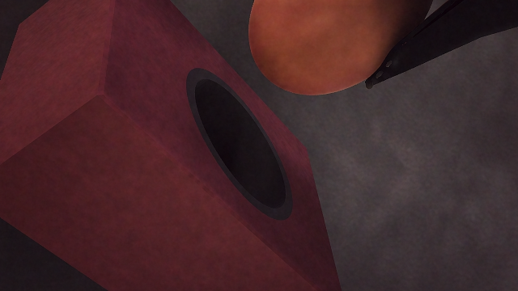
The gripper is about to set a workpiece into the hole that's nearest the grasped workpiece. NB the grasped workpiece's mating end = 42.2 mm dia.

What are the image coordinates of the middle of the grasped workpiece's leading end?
(264, 76)

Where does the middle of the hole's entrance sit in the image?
(242, 142)

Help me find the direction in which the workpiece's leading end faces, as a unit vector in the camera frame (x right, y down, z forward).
[-0.73, 0.68, 0.07]

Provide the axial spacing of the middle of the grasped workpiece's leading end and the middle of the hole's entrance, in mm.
16.5 mm

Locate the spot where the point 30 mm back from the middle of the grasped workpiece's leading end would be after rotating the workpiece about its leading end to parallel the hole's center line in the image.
(354, 16)

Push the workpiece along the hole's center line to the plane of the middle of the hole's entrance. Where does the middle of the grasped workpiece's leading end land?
(218, 106)

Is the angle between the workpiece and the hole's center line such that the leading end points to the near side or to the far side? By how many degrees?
near side, 14°

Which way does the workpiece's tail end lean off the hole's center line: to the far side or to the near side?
far side

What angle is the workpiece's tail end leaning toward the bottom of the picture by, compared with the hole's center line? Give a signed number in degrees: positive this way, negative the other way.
-10

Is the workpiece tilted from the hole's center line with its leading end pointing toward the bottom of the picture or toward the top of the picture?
down

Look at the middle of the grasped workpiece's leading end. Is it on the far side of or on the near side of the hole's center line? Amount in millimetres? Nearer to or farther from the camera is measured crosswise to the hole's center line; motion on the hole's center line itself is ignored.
near side, 0.2 mm
